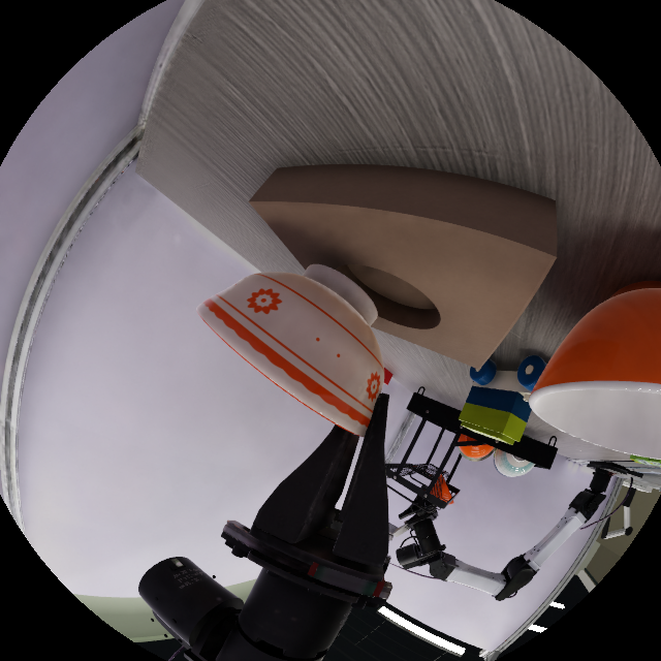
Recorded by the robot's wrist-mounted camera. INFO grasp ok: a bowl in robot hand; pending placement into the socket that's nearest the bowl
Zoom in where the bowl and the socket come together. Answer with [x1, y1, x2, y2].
[170, 140, 460, 430]
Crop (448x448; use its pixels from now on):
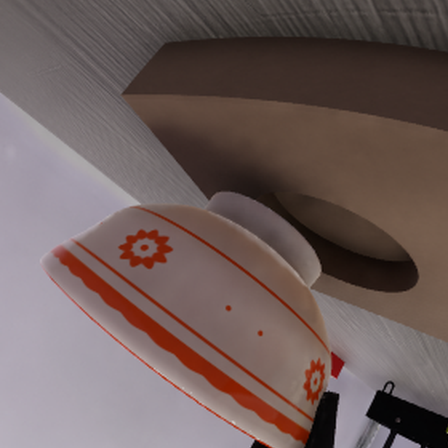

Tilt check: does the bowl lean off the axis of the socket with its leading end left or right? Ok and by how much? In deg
Right, 8°

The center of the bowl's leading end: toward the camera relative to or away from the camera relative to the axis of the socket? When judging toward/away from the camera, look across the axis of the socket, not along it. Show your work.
Leading end at (266, 236), socket at (333, 247)
Gap along the axis ≈ 9.4 mm
Pushed straight in, it lands at (277, 215)
Its miss has a component of 2.8 px toward the camera
Scale that way ≈ 0.92 px/mm
Offset = 2.8 / 0.92 = 3.0 mm
=> Toward

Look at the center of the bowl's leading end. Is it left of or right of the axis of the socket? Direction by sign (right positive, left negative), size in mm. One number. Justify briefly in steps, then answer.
Leading end at (266, 236), socket at (333, 247)
Gap along the axis ≈ 9.4 mm
Pushed straight in, it lands at (277, 215)
Its miss has a component of 64.6 px left
Scale that way ≈ 2.56 px/mm
Offset = 64.6 / 2.56 = 25.2 mm
=> -25.2

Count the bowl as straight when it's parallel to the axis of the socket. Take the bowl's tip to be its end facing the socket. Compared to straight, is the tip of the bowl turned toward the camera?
No

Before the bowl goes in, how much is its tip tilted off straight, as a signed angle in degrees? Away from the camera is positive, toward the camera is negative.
+2°
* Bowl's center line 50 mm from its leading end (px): (186, 342)
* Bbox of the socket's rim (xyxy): [252, 192, 418, 292]
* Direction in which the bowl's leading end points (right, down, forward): [0.58, -0.79, 0.19]
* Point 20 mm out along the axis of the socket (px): (311, 291)
